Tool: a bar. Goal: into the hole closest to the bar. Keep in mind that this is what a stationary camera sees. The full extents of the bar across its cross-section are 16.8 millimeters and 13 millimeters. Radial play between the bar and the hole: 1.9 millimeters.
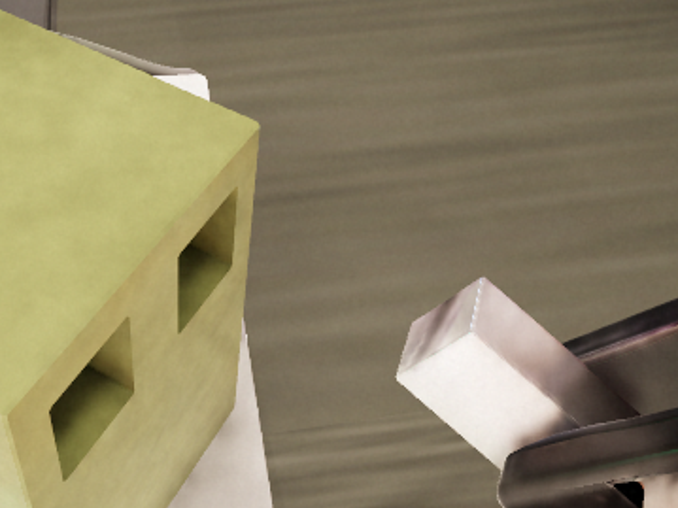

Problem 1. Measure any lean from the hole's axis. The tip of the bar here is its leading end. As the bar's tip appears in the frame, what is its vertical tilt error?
Tip tilted up
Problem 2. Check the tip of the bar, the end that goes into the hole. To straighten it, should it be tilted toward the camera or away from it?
Away from it
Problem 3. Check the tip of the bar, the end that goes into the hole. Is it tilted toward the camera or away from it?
Toward the camera
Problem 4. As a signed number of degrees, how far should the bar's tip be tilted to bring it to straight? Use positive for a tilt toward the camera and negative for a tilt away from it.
-26°
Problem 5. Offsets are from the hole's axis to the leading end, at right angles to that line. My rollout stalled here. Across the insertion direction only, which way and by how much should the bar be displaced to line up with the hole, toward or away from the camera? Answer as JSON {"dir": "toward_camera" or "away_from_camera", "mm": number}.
{"dir": "toward_camera", "mm": 7.2}
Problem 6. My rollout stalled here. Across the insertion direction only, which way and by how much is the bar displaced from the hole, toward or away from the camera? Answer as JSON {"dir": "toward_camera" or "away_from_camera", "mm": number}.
{"dir": "away_from_camera", "mm": 7.2}
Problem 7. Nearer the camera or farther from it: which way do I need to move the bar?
Nearer the camera.
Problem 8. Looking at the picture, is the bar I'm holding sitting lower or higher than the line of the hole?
higher
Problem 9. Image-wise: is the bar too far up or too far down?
Too far up
